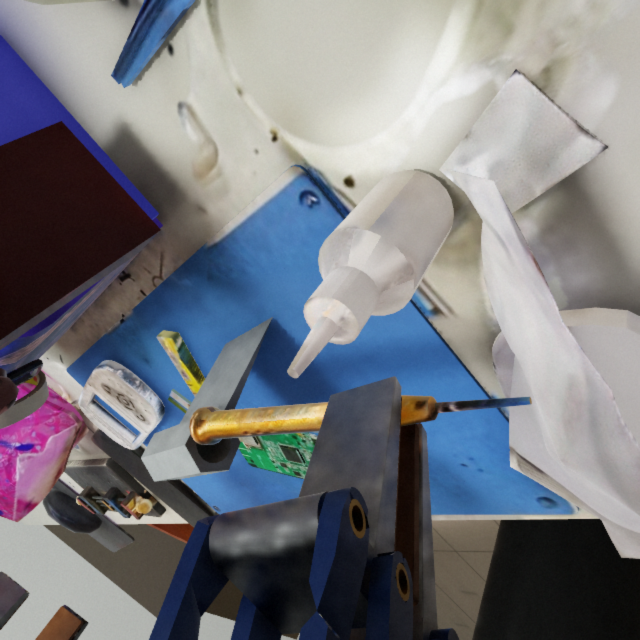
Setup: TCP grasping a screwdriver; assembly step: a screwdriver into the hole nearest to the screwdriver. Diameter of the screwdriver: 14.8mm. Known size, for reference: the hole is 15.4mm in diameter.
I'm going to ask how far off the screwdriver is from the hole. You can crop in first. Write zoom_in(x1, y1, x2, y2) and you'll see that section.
zoom_in(130, 330, 310, 510)
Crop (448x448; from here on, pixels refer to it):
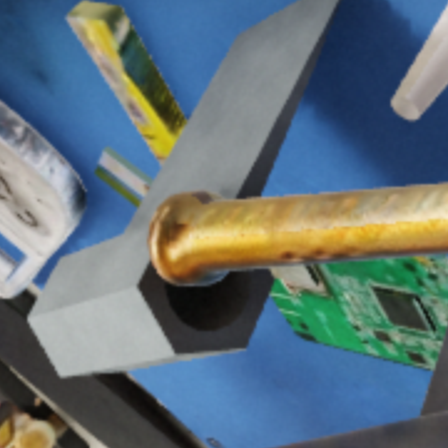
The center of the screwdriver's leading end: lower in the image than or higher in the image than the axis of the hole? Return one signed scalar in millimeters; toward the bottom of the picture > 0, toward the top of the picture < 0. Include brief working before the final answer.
Leading end at [179, 239], hole at [208, 283]
Gap along the axis ≈ 3.9 mm
Pushed straight in, it lands at [169, 242]
Its miss has a component of 50.3 px toward the top of the picture
Scale that way ≈ 6.09 px/mm
Offset = 50.3 / 6.09 = 8.3 mm
So: -8.3
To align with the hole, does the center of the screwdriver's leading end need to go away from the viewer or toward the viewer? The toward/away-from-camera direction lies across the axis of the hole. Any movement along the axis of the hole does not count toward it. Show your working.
Leading end at [179, 239], hole at [208, 283]
Gap along the axis ≈ 3.9 mm
Pushed straight in, it lands at [169, 242]
Its miss has a component of 28.7 px toward the viewer
Scale that way ≈ 5.6 px/mm
Offset = 28.7 / 5.6 = 5.1 mm
So: Away
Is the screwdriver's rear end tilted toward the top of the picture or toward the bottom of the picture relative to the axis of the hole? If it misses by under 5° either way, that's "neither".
Down
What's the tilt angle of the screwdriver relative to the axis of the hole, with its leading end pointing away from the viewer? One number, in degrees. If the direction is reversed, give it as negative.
-13
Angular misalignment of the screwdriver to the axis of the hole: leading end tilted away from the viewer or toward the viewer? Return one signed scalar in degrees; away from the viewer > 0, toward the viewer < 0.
-13
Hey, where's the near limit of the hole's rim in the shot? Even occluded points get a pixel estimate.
[166, 296]
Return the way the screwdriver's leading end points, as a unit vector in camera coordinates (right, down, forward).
[-0.80, 0.18, 0.58]
